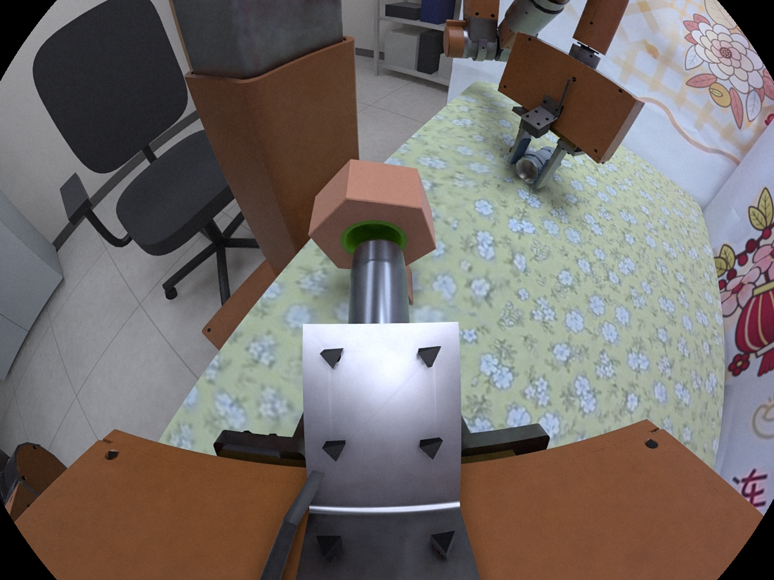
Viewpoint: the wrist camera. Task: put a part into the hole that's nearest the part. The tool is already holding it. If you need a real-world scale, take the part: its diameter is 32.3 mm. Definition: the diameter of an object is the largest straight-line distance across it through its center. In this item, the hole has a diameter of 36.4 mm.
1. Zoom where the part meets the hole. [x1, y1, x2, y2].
[270, 160, 460, 350]
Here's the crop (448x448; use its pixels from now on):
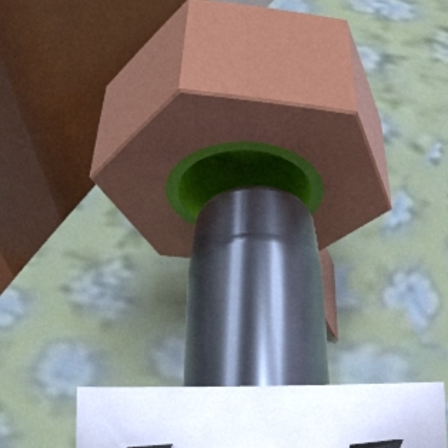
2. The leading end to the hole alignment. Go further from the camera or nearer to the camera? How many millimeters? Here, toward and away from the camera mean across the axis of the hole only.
Further, 6.0 mm
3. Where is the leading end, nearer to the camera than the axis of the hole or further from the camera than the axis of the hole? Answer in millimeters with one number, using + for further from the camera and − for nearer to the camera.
-6.0
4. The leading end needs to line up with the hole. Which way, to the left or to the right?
Left
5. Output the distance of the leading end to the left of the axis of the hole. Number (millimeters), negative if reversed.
-2.7
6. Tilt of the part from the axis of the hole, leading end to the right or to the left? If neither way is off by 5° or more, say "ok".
ok
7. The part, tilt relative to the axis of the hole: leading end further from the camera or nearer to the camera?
Further
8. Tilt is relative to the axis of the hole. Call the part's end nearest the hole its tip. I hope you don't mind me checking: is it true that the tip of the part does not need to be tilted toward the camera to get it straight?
No
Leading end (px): [254, 220]
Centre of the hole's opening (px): [244, 193]
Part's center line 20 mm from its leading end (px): [255, 287]
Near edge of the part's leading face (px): [255, 183]
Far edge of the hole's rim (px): [244, 231]
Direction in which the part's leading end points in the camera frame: [-0.02, -0.87, 0.50]
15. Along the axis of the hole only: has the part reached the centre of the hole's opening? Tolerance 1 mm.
No
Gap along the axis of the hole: 13.1 mm
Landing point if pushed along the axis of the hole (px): [254, 179]
